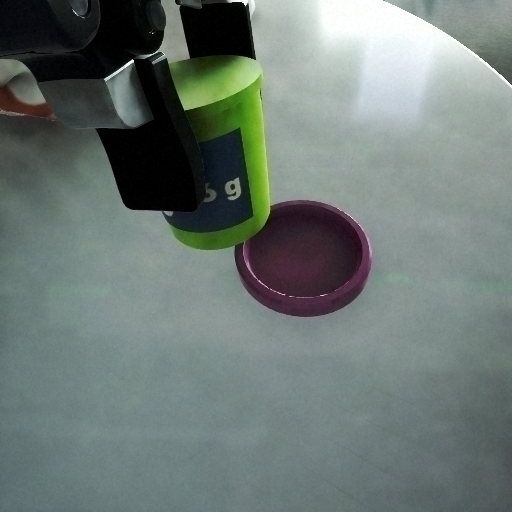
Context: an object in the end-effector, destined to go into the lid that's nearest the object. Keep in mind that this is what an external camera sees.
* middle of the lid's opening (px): (302,246)
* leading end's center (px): (220,217)
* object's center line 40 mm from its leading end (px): (191,105)
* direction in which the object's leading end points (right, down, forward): [0.16, 0.76, 0.64]
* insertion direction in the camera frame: [0.08, 0.65, 0.75]
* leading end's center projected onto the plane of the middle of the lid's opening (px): (224,235)
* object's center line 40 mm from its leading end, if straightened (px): (200,113)
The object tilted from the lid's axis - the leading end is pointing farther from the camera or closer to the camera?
closer
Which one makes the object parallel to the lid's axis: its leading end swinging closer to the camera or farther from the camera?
farther
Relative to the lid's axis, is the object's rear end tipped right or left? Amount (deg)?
left, 4°
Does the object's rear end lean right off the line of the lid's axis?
no
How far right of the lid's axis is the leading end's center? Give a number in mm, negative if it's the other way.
-27.5
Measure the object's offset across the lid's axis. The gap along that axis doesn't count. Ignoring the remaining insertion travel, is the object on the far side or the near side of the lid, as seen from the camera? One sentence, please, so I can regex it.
It is on the far side.
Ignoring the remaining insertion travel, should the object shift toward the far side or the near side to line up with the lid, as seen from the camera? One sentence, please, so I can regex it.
It should shift toward the near side.
